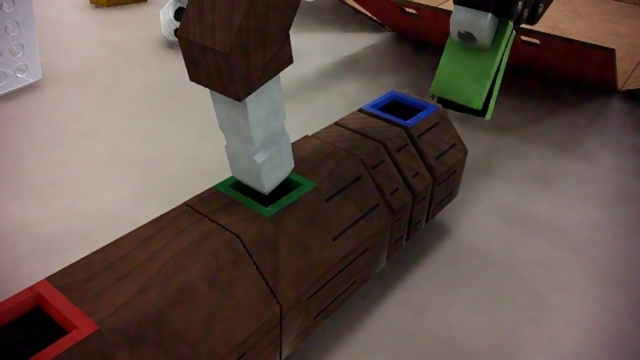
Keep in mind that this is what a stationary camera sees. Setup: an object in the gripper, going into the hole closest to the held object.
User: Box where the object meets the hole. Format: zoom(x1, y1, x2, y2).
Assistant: zoom(110, 0, 420, 310)
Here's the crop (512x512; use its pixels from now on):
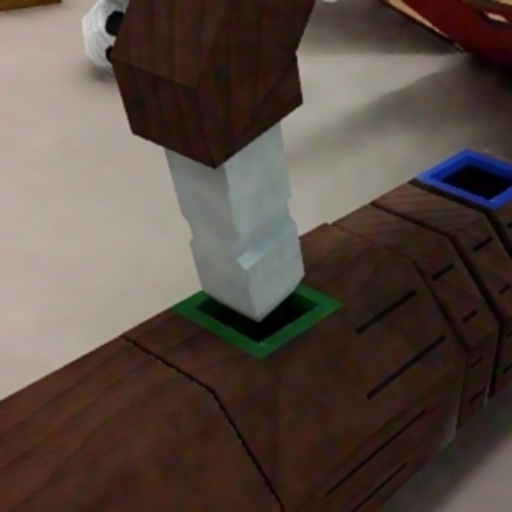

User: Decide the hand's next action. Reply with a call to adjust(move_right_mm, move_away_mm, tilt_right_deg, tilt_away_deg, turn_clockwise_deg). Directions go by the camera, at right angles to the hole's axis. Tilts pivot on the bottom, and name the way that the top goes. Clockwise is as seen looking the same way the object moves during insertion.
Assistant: adjust(0.1, 4.9, 9, 10, 1)

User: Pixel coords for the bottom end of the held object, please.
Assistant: (256, 296)

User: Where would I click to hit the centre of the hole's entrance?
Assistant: (257, 306)

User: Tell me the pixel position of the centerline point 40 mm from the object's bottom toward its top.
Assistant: (210, 80)

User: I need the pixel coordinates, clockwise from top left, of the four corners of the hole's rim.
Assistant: (197, 307), (255, 274), (315, 304), (259, 340)

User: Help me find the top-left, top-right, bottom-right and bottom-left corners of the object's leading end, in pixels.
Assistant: (213, 303), (254, 268), (299, 290), (259, 327)

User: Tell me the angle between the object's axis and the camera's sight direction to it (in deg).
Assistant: 47°

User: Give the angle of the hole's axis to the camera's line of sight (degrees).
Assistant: 56°

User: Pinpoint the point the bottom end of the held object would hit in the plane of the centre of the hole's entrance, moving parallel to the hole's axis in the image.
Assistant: (256, 322)

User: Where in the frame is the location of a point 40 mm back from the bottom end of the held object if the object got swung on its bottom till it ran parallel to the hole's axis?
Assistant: (255, 56)
